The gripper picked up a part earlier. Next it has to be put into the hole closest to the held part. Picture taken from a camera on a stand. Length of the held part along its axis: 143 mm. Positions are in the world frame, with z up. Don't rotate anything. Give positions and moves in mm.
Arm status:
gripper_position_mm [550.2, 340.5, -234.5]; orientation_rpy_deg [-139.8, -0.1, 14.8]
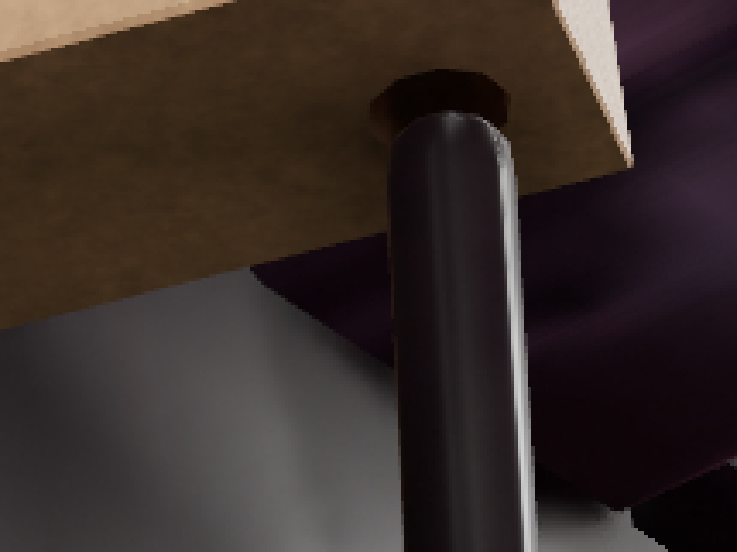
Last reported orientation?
[-139.8, -0.1, 14.8]
